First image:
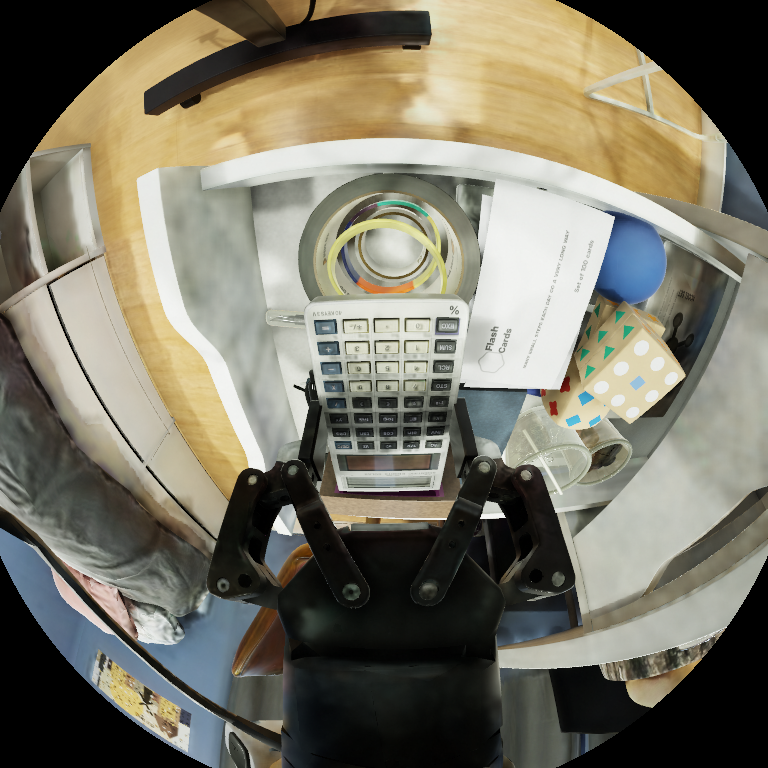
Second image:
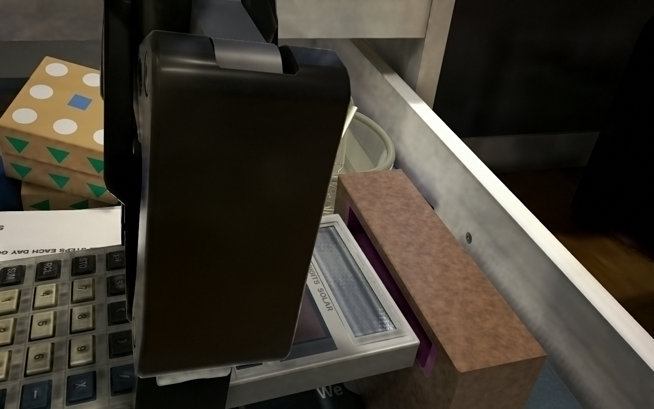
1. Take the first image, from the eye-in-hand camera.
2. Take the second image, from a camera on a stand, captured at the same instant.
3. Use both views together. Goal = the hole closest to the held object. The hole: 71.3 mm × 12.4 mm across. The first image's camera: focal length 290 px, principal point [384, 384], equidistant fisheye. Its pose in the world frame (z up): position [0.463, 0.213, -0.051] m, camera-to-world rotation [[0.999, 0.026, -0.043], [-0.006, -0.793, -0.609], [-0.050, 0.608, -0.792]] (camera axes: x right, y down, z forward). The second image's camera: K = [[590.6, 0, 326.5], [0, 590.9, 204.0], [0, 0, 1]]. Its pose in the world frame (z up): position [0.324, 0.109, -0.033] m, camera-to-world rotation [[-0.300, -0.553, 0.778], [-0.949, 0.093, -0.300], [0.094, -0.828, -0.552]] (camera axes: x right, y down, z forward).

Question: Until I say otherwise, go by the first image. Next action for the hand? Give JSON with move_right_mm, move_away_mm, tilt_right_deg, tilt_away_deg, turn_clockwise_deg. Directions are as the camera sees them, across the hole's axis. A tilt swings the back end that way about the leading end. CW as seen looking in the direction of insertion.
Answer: {"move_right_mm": 0.2, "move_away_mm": -0.2, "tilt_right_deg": 1, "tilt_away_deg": -2, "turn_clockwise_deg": 3}
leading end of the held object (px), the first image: [389, 485]
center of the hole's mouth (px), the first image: [389, 488]
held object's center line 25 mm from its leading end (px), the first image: [388, 463]
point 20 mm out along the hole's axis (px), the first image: [389, 472]
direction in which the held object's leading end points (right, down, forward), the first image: [0.02, 0.81, 0.58]
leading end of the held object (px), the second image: [372, 281]
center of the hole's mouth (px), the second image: [382, 278]
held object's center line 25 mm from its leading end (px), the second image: [301, 293]
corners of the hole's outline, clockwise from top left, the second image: [349, 205], [432, 343], [424, 372], [346, 231]
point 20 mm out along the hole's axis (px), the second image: [326, 287]
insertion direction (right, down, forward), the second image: [0.95, -0.09, 0.30]
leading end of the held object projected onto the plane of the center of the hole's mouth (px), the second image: [382, 279]
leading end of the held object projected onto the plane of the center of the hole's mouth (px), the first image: [389, 487]
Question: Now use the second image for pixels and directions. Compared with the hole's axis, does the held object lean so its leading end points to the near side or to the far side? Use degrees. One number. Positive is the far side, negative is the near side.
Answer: -1
